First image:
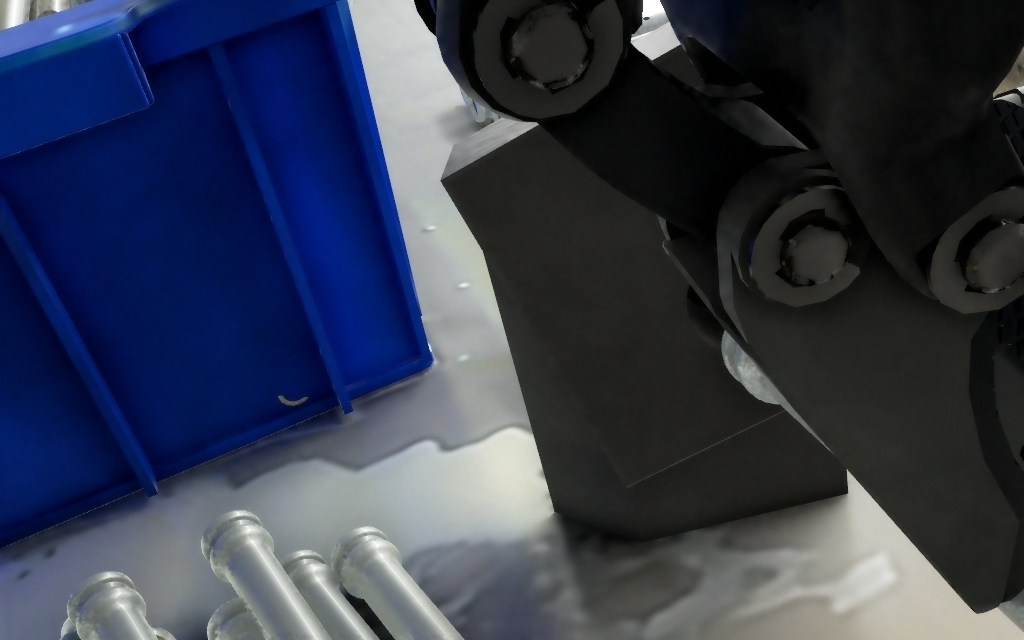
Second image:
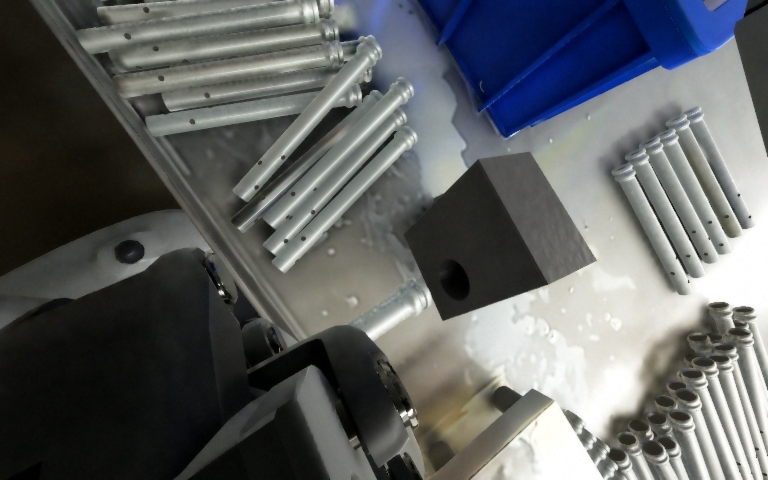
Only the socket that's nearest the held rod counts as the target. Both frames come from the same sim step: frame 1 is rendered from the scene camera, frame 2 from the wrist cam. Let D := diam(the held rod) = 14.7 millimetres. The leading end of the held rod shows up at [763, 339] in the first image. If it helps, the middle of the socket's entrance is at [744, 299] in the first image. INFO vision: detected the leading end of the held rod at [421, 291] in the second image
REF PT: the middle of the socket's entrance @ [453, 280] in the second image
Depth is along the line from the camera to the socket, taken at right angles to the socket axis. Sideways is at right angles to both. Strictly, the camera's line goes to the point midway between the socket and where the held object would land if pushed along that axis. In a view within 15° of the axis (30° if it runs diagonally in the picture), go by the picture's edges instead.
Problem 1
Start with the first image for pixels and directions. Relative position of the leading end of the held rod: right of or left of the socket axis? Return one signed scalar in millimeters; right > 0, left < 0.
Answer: -0.4
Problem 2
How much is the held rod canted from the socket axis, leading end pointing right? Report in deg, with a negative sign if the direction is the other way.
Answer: -11
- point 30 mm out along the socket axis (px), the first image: [781, 366]
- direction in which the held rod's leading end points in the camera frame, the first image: [-0.17, -0.31, 0.94]
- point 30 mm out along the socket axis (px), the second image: [400, 300]
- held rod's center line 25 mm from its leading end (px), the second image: [375, 322]
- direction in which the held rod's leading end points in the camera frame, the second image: [0.79, -0.41, 0.46]
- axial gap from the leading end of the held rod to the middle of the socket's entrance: 18.8 mm
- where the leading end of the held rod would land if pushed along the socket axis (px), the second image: [453, 279]
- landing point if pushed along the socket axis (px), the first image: [742, 300]
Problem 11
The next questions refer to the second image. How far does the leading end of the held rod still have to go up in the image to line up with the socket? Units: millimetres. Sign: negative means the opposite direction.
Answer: -0.4
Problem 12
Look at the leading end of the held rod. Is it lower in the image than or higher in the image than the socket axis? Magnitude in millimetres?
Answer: higher, 0.4 mm
